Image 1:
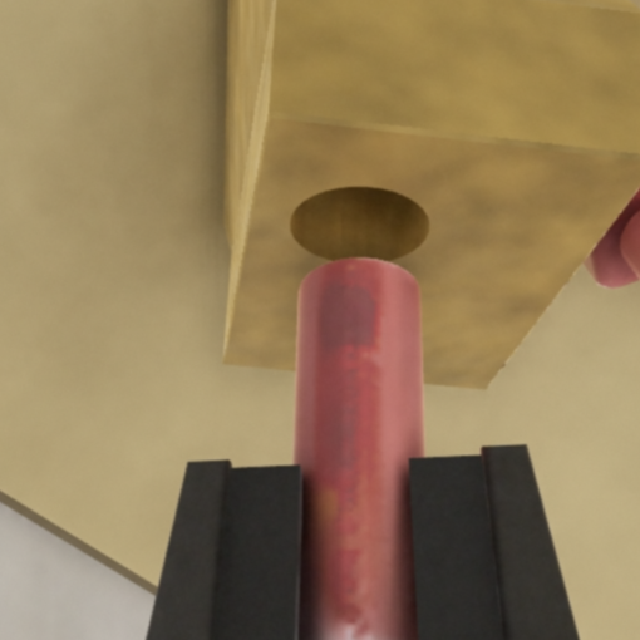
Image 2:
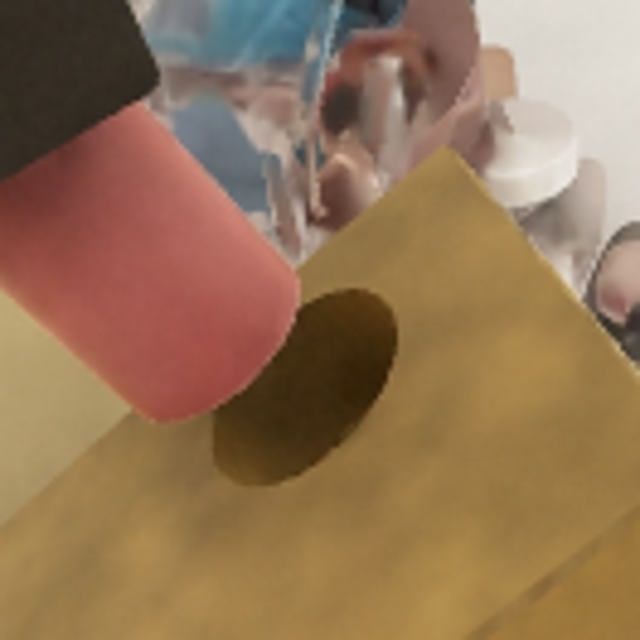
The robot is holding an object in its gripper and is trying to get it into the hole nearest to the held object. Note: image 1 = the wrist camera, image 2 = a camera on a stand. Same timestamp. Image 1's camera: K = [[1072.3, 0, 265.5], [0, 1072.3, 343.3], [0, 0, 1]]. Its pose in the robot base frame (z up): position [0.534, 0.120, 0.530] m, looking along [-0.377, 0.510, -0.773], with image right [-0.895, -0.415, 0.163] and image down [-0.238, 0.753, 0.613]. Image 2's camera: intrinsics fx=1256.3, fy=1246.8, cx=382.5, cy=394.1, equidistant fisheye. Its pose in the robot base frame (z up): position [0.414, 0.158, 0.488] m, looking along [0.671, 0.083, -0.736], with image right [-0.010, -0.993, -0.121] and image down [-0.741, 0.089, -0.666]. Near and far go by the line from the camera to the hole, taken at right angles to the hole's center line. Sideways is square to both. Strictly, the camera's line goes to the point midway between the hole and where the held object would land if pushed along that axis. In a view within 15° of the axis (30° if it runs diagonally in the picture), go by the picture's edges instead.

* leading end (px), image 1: (359, 285)
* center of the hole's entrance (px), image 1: (359, 227)
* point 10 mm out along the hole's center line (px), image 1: (357, 298)
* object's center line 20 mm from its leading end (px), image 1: (359, 432)
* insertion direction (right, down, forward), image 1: [0.06, -0.90, 0.43]
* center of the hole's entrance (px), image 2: (300, 385)
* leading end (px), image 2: (223, 347)
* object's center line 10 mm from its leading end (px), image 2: (136, 258)
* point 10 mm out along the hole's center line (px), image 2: (212, 308)
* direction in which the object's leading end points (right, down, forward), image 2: [0.52, 0.59, 0.62]
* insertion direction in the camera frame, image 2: [0.58, 0.54, 0.61]
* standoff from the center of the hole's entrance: 7.2 mm
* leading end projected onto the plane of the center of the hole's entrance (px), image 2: (286, 401)
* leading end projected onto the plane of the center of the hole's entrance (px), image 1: (360, 234)
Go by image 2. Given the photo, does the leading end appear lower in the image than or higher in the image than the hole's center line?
lower
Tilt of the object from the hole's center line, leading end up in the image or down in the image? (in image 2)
down
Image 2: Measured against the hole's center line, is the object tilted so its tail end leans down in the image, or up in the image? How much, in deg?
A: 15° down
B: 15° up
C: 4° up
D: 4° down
C
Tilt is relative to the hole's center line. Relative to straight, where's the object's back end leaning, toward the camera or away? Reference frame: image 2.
It's leaning toward the camera.
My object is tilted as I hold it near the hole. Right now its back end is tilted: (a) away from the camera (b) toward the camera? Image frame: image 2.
b
